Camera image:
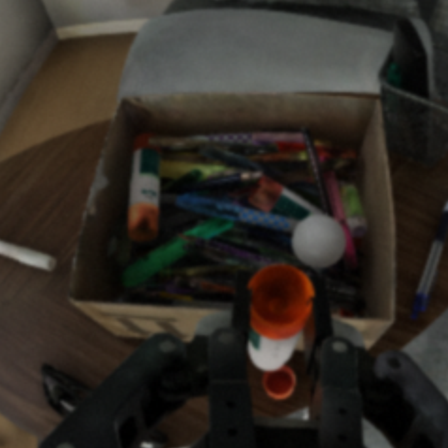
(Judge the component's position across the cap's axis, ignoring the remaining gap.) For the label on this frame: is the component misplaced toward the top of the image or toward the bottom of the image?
Top
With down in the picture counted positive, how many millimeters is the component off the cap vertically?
-3.9 mm
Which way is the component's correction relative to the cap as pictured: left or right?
Right
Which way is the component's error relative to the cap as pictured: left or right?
Left
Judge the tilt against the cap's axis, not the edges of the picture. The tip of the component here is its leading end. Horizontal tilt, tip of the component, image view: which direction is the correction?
Right
